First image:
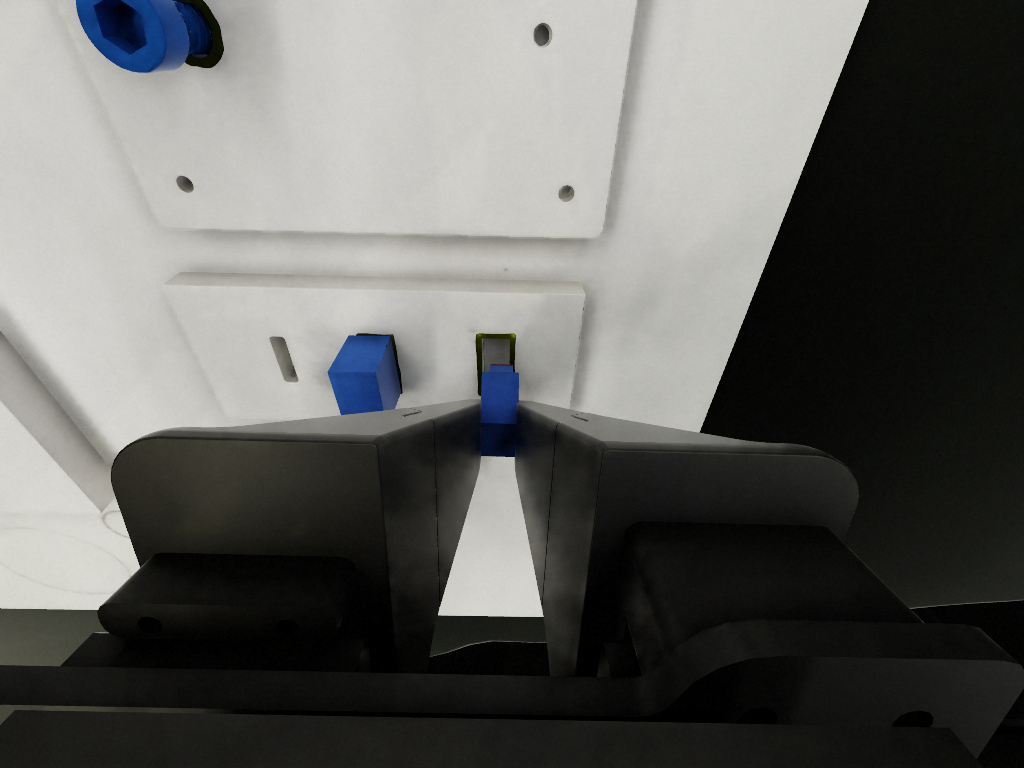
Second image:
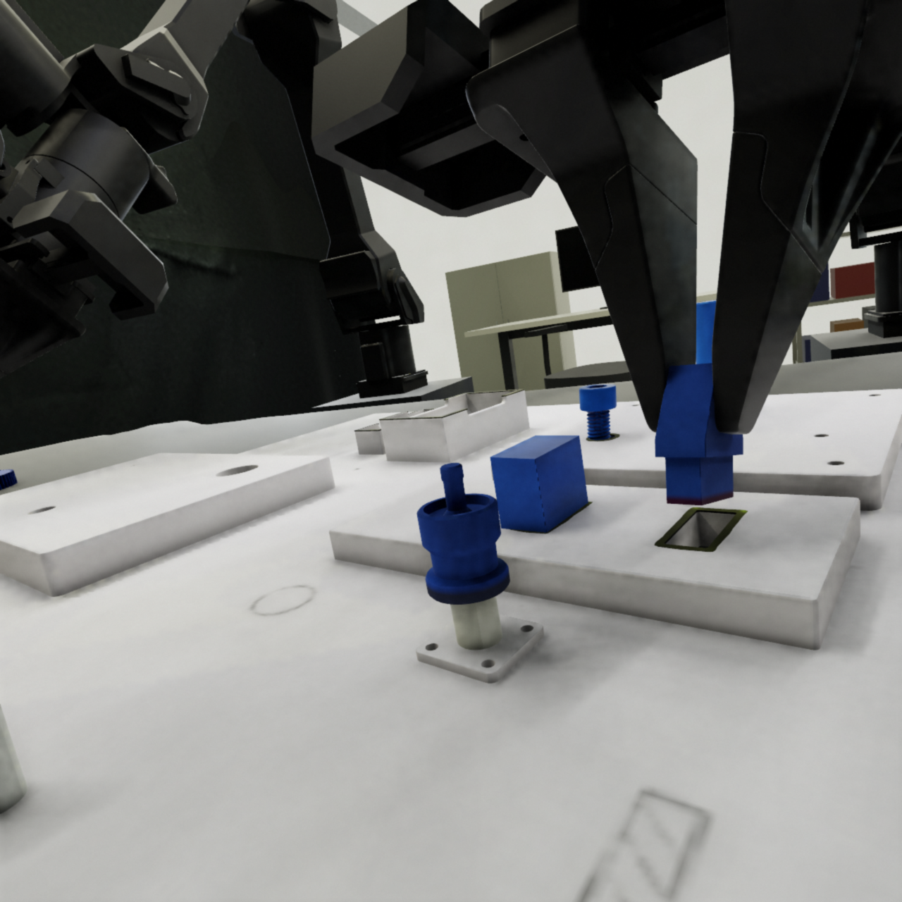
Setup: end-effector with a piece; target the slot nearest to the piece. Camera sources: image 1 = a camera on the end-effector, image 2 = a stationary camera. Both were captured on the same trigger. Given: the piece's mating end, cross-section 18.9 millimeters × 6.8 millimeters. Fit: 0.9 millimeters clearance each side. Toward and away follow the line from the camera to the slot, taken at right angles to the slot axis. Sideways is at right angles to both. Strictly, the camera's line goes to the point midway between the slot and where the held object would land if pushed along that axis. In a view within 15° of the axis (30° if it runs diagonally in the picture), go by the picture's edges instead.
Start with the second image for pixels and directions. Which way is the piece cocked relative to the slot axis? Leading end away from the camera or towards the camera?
towards

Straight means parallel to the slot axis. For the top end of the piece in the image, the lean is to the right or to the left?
right

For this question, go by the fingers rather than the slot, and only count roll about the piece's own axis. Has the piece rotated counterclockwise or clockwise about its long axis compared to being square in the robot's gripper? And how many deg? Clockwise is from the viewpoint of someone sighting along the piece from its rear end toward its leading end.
clockwise, 1°

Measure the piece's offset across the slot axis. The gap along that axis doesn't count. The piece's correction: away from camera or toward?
Away from the camera.
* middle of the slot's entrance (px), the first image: (495, 367)
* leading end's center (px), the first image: (500, 392)
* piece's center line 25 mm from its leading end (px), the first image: (497, 437)
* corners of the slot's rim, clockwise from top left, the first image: (481, 338), (510, 338), (508, 393), (482, 392)
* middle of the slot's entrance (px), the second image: (701, 527)
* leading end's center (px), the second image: (700, 500)
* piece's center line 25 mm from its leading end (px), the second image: (700, 373)
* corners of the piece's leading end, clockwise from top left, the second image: (665, 504), (700, 495), (733, 497), (701, 506)
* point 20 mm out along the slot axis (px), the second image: (693, 433)
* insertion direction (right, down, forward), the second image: [0.16, 0.97, 0.20]
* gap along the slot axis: 7 mm
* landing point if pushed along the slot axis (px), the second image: (703, 535)
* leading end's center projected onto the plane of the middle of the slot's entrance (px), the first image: (501, 377)
